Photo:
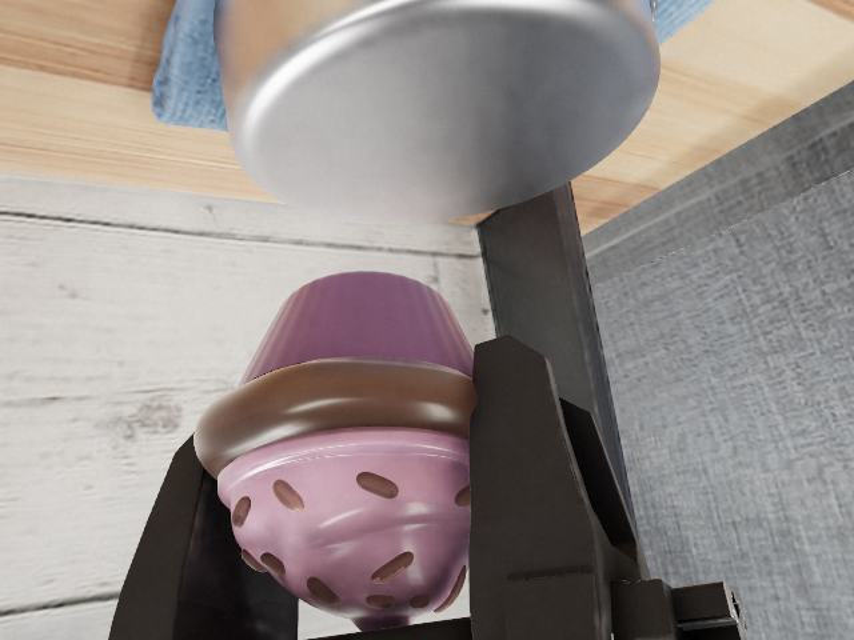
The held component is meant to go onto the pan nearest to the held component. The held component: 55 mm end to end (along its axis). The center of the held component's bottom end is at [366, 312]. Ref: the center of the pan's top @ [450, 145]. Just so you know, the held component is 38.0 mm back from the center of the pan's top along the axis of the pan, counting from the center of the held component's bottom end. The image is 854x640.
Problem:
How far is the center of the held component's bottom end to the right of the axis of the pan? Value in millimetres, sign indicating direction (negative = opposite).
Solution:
-21.3
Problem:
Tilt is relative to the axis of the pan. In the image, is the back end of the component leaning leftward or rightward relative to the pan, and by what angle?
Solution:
Leftward, 6°
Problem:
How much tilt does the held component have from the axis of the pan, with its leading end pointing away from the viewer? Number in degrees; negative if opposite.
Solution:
14
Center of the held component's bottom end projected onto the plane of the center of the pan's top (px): [340, 126]
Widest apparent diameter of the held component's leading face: 171 px
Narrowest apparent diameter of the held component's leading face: 86 px
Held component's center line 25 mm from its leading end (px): [365, 445]
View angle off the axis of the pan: 61°
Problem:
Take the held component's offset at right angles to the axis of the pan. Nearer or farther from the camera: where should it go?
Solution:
farther
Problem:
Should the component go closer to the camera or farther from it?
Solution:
Farther
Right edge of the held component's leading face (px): [451, 306]
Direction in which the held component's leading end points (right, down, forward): [-0.03, -0.87, 0.49]
